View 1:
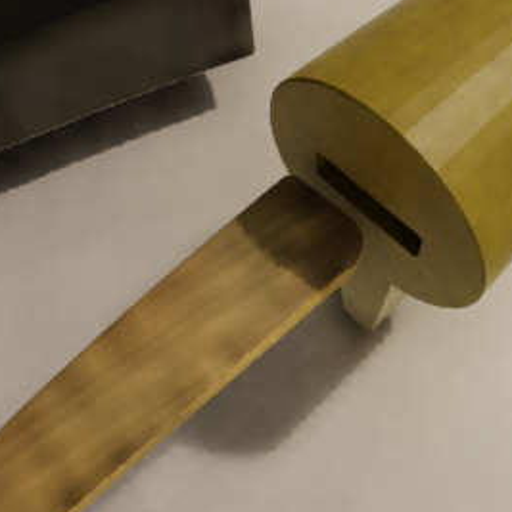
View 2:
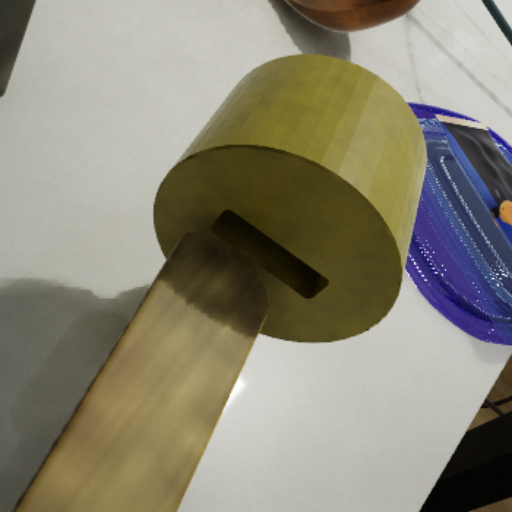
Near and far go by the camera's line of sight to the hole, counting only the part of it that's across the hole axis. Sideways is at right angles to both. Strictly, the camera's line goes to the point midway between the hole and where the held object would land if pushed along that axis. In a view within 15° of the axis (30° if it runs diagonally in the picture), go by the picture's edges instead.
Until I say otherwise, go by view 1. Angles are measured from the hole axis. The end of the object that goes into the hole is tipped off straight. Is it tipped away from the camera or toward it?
away
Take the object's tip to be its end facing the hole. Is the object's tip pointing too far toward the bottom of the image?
Yes
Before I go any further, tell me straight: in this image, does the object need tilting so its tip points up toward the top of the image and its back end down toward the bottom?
Yes
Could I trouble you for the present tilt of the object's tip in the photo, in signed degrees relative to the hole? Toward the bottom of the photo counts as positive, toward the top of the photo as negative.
+2.5°
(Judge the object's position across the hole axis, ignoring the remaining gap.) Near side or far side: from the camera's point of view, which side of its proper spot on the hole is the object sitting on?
Far side
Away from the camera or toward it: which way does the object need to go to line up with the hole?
toward
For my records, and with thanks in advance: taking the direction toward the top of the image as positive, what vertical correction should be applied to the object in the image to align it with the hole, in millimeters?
-3.4 mm
